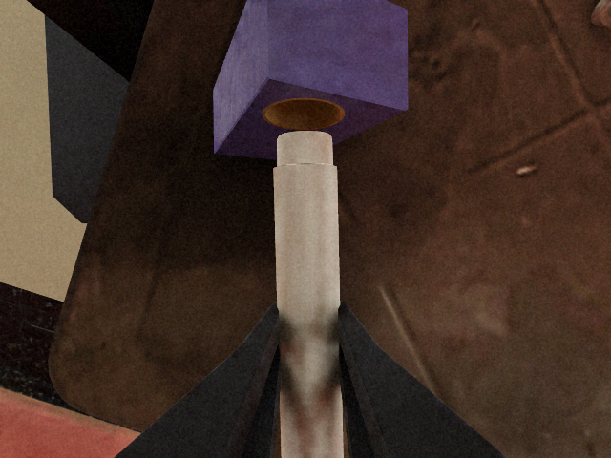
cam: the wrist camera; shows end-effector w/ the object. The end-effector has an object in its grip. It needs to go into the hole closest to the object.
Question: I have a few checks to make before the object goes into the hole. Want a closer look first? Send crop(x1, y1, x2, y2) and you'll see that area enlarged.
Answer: crop(90, 80, 430, 420)
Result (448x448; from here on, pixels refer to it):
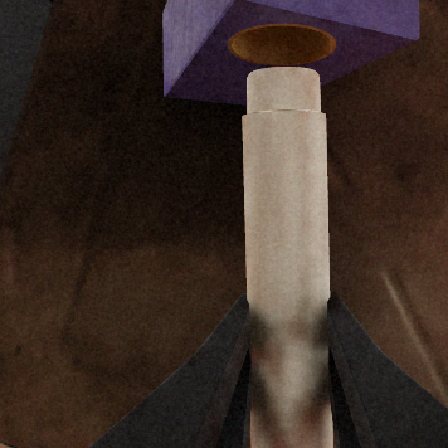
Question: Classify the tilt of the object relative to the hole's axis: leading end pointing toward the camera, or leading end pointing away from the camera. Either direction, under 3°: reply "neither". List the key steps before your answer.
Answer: If it were straight, the object would be seen about 73° from end-on
It's seen about 78° from end-on
Its tail end leans 78 - 73 = 5° away from the camera, so its leading end points toward the camera
Answer: toward
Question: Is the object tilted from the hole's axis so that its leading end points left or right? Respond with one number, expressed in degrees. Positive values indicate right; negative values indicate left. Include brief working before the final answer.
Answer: Leading end at [283, 74]
50 mm back along its center line: [287, 262]
If it were straight, that would be at [284, 266]
The difference has a component of 3.2 px right
At about 3.73 px/mm, that's 3.2 / 3.73 = 0.9 mm
Its tail end leans asin(0.9 / 50) = 1° that way, so its leading end points left
Answer: -1
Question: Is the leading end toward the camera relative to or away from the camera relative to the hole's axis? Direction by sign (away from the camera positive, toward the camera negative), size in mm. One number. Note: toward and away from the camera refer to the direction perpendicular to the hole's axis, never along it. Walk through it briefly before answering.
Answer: Leading end at [283, 74], hole at [281, 47]
Gap along the axis ≈ 10.5 mm
Pushed straight in, it lands at [282, 34]
Its miss has a component of 13.3 px toward the camera
Scale that way ≈ 1.47 px/mm
Offset = 13.3 / 1.47 = 9.0 mm
Answer: -9.0
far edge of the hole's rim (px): [282, 64]
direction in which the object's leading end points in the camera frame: [-0.02, -0.99, -0.10]
